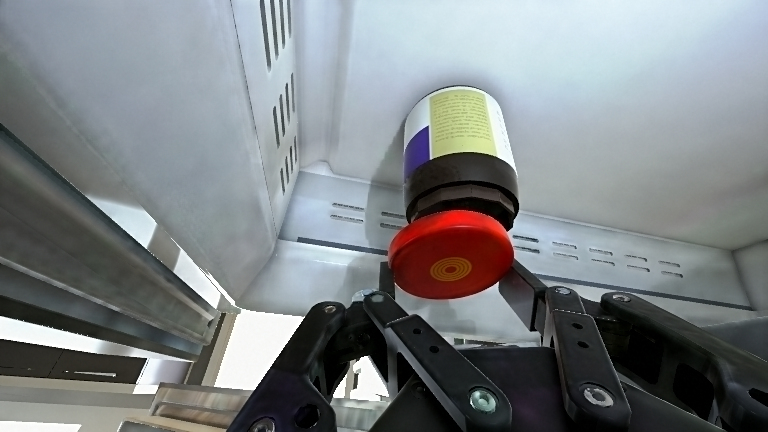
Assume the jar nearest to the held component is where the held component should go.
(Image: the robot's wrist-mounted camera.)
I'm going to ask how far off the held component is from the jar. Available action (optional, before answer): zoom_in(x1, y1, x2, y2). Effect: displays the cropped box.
zoom_in(310, 130, 560, 380)
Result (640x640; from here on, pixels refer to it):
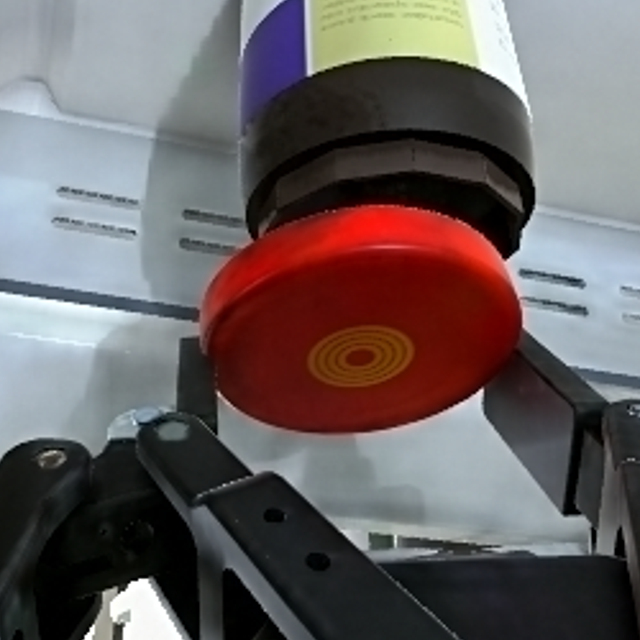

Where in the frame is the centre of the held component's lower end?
(350, 314)

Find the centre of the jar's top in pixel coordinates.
(387, 247)

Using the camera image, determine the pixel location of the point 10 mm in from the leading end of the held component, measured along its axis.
(359, 353)

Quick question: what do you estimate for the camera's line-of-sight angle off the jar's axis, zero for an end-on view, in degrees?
60

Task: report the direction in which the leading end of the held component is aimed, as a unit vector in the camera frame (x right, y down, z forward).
[-0.02, -0.70, 0.72]

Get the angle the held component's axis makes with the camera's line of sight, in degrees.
53

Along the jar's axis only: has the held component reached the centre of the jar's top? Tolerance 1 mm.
No

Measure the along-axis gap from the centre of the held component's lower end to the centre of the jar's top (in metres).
0.0174

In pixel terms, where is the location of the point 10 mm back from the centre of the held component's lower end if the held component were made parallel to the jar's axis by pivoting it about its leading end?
(353, 359)

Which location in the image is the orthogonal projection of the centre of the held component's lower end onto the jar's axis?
(393, 317)

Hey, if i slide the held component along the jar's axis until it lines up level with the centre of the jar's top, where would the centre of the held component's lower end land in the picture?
(346, 243)

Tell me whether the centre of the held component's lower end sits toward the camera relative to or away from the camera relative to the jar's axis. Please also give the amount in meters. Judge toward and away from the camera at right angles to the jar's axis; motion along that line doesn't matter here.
0.0025 m toward

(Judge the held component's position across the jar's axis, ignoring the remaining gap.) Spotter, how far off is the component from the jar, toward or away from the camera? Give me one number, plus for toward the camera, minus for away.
+2.5 mm

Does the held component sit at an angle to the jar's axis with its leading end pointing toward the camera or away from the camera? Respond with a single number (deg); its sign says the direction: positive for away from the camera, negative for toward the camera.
12

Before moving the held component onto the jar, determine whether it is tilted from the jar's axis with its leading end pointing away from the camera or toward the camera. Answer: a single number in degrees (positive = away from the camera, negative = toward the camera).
12

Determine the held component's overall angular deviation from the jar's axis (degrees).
14
